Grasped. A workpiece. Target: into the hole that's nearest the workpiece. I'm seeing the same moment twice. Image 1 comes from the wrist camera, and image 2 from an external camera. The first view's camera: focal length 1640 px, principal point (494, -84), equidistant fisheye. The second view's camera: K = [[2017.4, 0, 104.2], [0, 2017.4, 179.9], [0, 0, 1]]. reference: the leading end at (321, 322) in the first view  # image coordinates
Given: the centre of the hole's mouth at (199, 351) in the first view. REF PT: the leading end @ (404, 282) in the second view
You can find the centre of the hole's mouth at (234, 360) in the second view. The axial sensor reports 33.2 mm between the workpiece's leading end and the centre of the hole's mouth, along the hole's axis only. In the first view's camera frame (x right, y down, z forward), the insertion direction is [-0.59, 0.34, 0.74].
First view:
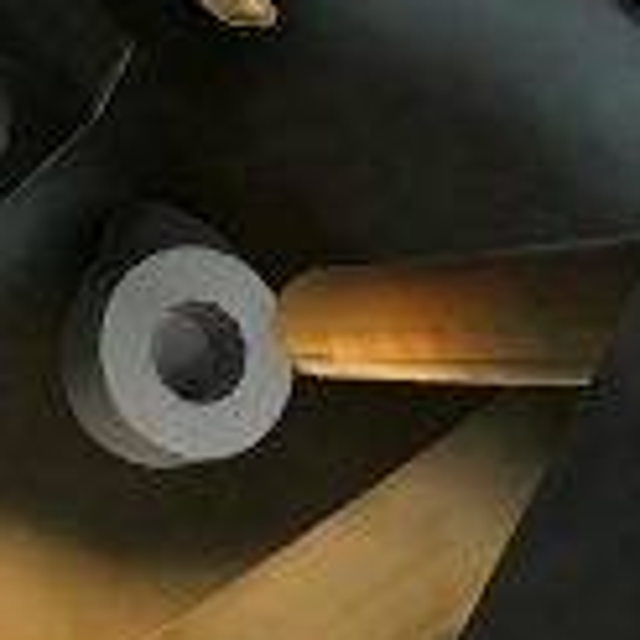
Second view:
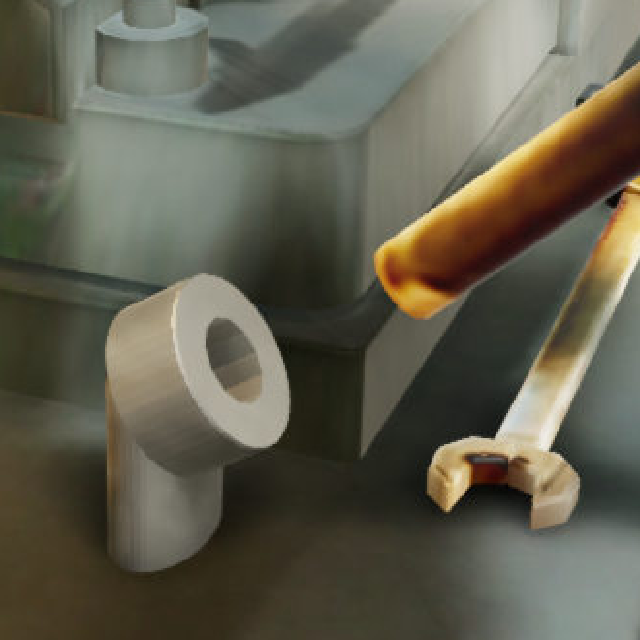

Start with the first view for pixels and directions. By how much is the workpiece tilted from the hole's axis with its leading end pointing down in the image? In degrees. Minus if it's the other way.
-6
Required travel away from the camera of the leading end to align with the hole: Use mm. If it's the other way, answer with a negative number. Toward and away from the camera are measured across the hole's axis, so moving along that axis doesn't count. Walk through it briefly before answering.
The first view: leading end at (321, 322), hole at (199, 351)
The second view: leading end at (404, 282), hole at (234, 360)
Let g be the gap along the axis, d the offset away from the first view's camera, and s the offset downward in the first view
s ≈ 0.5 mm
In the first view it looks 14.9 mm out along the axis: 0.46 g + 0.89 d = 14.9
In the second view it looks 28.2 mm out along the axis: 0.86 g - 0.2 d - 0.47 s = 28.2
Solving: g = 33.0 mm, d = -0.3 mm
Answer: 0.3
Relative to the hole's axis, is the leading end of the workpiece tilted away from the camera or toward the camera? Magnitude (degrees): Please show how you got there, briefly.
If it were straight, the workpiece would be seen about 31° from end-on
It's seen about 24° from end-on
Its back end leans 31 - 24 = 7° toward the camera, so its leading end points away from the camera
Answer: 7° away
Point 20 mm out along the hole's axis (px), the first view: (269, 332)
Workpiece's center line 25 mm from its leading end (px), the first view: (418, 320)
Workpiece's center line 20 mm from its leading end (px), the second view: (504, 212)
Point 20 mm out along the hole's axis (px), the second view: (335, 315)
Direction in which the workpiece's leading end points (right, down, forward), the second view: [-0.65, 0.53, 0.54]
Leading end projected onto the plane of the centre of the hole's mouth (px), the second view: (231, 358)
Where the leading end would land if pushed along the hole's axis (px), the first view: (199, 356)
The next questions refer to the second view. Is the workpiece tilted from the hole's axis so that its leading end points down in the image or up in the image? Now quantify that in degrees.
10° down
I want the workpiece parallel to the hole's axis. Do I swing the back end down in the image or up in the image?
Down
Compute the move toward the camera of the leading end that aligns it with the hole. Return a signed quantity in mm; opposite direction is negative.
-0.4
